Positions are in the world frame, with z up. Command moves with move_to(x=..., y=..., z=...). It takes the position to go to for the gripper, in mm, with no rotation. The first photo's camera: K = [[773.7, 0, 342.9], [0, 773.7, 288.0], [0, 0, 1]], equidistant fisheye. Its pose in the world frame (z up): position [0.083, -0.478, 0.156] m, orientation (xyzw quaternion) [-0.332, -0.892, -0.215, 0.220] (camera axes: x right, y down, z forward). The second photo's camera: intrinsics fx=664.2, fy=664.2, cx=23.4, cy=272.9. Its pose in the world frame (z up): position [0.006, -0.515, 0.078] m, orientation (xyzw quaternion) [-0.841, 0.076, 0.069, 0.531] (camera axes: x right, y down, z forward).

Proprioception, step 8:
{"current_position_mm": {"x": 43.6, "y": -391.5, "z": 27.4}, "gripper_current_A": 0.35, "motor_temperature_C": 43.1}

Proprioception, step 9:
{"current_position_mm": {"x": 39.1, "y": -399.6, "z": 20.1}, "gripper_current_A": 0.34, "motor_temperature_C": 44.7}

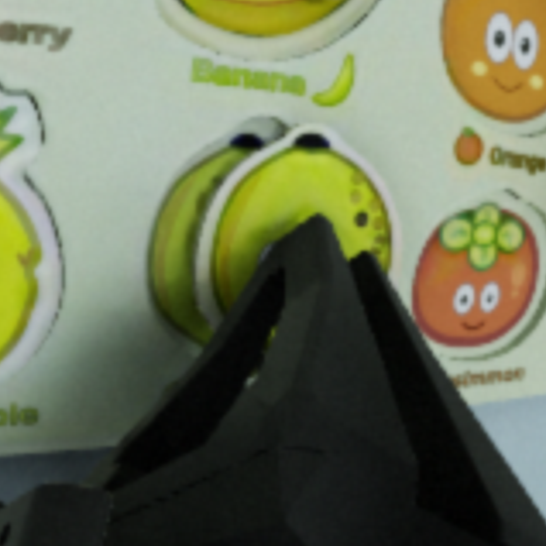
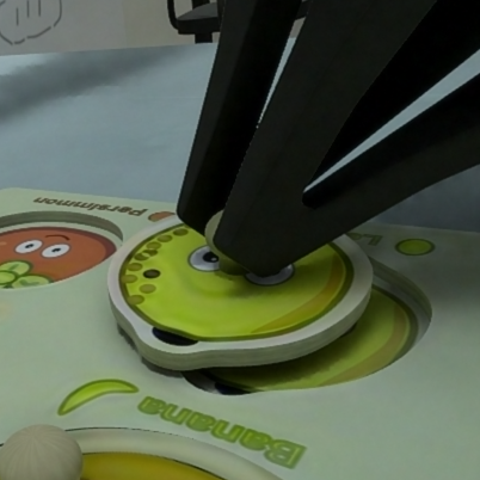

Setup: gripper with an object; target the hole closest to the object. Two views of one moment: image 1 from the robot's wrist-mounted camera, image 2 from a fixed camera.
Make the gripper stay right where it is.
move_to(x=39.1, y=-399.6, z=20.1)
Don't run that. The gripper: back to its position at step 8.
move_to(x=43.6, y=-391.5, z=27.4)
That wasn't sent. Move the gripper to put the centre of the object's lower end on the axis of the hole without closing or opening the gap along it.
move_to(x=45.8, y=-406.3, z=20.1)
